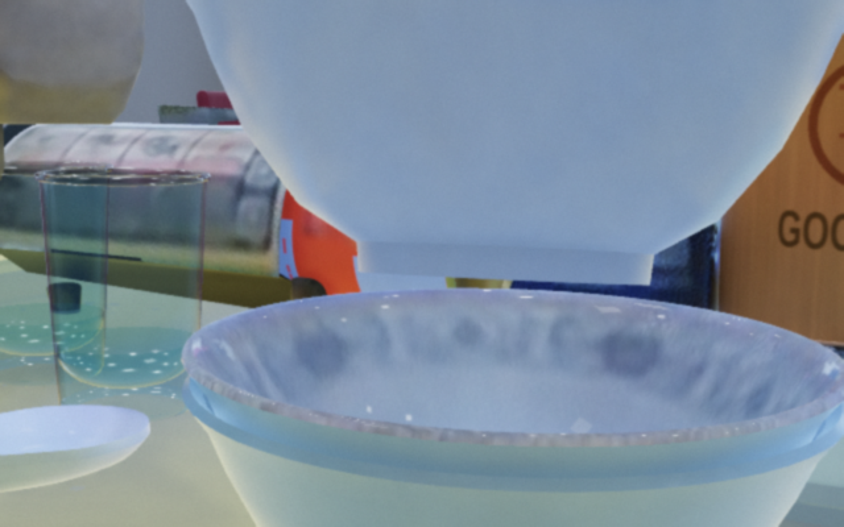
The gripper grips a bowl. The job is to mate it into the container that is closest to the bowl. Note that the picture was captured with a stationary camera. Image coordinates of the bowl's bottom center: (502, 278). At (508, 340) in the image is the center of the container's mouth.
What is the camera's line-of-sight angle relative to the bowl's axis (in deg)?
89 degrees
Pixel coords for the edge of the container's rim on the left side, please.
(202, 330)
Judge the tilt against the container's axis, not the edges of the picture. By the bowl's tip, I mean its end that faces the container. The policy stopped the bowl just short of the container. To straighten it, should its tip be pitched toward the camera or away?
Its tip should be pitched away from the camera.
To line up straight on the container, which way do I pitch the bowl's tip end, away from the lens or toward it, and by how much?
Away from the lens, 8°
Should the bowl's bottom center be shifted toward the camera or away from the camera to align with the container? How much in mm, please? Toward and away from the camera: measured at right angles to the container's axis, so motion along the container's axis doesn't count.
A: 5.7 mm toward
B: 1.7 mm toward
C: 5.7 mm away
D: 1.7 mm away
C
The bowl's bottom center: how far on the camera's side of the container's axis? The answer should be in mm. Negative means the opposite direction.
5.7
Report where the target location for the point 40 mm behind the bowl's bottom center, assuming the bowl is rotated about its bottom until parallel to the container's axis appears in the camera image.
(509, 39)
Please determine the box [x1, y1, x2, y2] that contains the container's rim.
[196, 290, 834, 431]
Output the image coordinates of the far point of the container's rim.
(509, 290)
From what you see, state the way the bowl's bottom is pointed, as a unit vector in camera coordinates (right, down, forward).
[-0.05, 1.00, 0.00]
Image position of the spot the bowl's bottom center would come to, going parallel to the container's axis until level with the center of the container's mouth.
(500, 347)
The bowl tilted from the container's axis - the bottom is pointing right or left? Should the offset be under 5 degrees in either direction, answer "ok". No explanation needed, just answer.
ok
